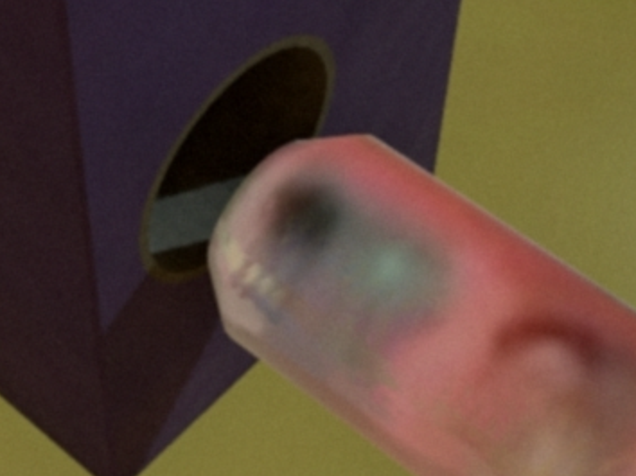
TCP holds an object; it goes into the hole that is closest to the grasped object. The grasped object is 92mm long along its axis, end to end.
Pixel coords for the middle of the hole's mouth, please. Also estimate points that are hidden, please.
(240, 160)
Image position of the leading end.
(261, 208)
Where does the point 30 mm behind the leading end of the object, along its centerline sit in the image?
(550, 417)
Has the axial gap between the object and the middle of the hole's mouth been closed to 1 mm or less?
No
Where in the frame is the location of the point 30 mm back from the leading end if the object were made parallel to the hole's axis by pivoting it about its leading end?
(556, 412)
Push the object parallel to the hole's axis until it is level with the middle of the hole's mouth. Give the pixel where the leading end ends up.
(234, 189)
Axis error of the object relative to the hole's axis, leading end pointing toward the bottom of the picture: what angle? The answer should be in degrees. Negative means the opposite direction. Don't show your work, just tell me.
-1
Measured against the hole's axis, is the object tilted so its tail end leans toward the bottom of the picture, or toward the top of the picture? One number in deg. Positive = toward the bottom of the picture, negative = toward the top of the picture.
1
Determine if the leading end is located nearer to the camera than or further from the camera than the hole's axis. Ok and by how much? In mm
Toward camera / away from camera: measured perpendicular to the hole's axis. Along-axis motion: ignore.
Further, 3 mm
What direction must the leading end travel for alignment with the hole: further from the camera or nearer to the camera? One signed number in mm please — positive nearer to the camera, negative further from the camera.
3
